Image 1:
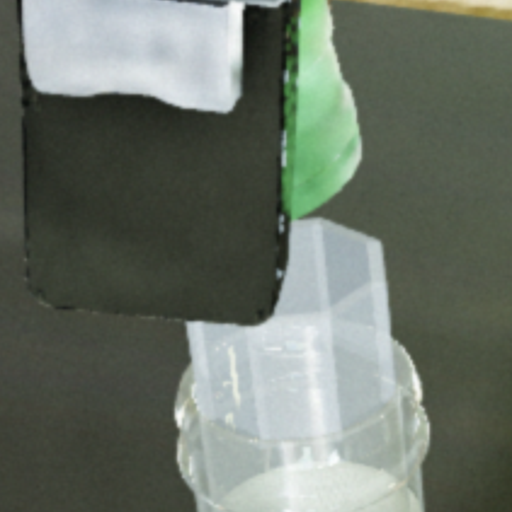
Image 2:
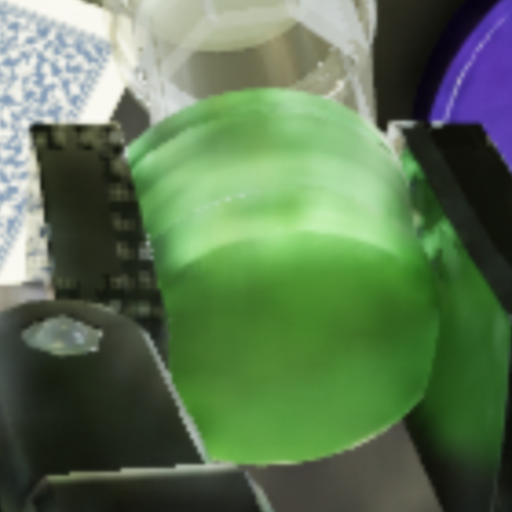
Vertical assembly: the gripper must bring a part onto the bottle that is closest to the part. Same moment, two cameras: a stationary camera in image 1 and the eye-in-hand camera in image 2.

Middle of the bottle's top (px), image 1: (284, 270)
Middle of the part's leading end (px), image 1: (230, 175)
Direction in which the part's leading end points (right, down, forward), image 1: [0.15, 0.80, 0.58]
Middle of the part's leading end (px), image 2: (251, 208)
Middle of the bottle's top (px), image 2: (262, 106)
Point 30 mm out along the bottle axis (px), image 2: (312, 310)
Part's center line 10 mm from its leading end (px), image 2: (268, 290)
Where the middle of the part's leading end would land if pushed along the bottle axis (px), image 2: (238, 149)
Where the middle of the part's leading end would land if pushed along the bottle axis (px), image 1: (241, 261)
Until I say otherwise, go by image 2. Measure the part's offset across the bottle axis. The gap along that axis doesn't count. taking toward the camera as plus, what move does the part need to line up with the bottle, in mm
+3.7 mm
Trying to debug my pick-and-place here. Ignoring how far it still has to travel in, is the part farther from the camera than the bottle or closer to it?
Farther
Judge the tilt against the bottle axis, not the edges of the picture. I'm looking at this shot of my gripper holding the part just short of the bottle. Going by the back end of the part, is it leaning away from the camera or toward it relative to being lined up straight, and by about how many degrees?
Away from the camera, 8°
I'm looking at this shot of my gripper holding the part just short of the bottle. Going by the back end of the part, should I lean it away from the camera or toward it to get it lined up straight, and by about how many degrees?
Toward the camera, 8°
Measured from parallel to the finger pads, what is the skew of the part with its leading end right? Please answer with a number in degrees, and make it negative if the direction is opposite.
0
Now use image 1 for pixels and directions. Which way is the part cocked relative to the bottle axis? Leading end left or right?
Right
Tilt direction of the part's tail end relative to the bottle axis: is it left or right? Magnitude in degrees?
8 deg left
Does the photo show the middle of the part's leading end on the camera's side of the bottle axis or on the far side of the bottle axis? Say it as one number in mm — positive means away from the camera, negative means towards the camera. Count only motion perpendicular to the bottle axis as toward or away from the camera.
2.5
